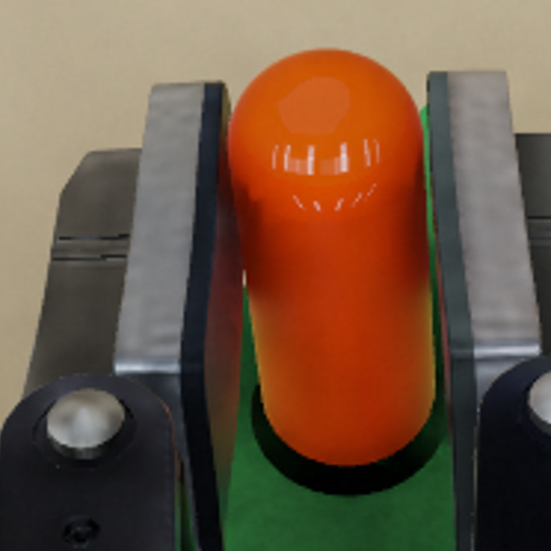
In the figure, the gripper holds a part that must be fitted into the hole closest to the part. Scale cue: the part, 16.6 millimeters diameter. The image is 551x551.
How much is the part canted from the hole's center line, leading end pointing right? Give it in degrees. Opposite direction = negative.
+1
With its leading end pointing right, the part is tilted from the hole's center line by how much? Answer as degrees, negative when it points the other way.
+1
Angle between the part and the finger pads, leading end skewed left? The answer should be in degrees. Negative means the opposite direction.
0
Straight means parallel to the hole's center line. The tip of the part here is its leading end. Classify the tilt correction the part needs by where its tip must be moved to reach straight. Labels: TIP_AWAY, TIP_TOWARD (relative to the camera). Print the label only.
TIP_TOWARD
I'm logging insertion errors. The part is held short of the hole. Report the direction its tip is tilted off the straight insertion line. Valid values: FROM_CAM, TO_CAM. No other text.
FROM_CAM
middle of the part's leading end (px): x=348, y=389
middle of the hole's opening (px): x=349, y=407
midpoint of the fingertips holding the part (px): x=333, y=168
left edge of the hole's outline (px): x=249, y=413
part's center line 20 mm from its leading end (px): x=338, y=282
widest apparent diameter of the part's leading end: 173 px
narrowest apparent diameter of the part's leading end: 153 px
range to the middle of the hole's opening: 22.0 cm
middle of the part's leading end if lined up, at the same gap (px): x=348, y=390
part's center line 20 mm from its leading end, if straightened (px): x=341, y=269
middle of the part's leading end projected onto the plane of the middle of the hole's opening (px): x=349, y=407
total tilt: 4 deg
